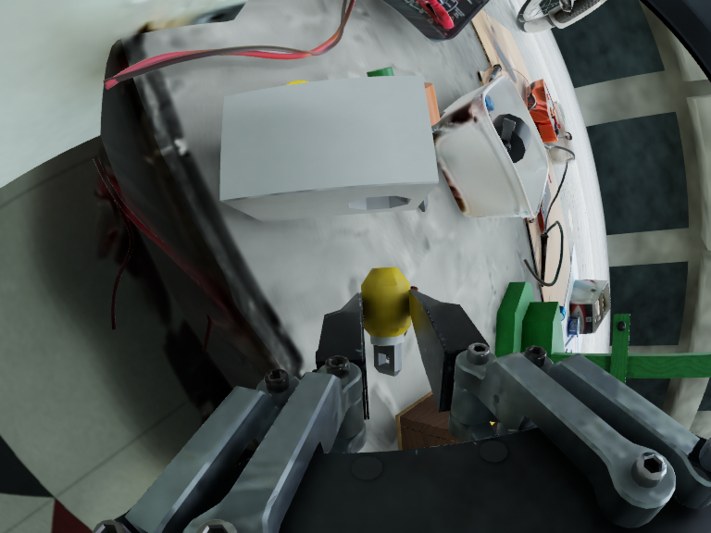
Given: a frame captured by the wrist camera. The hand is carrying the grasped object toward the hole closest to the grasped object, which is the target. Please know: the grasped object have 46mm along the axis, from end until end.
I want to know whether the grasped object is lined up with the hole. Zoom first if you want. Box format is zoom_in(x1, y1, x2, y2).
zoom_in(290, 170, 550, 430)
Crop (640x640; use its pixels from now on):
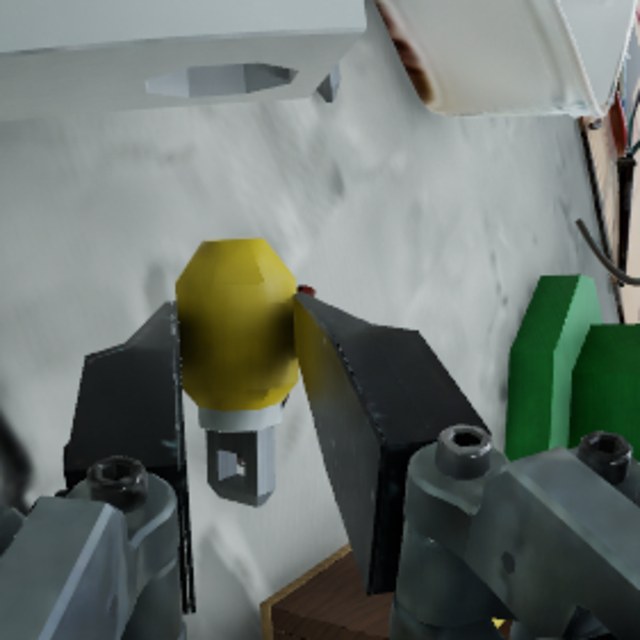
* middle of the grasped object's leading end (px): (232, 238)
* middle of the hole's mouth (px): (220, 81)
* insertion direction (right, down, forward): [-0.07, -1.00, 0.01]
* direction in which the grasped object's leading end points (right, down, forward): [-0.04, -1.00, -0.01]
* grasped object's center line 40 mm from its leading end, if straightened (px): (247, 468)
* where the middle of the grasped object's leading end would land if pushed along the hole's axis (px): (220, 84)
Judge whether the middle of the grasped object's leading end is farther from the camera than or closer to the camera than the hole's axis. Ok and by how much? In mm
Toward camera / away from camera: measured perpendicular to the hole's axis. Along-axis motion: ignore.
farther, 2 mm
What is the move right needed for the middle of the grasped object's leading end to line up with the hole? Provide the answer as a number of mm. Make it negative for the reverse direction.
0
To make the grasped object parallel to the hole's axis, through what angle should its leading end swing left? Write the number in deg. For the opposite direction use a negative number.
2
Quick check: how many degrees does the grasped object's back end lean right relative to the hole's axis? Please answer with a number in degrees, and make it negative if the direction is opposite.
-2
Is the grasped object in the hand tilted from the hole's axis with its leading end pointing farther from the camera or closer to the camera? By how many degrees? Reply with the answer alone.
closer, 1°
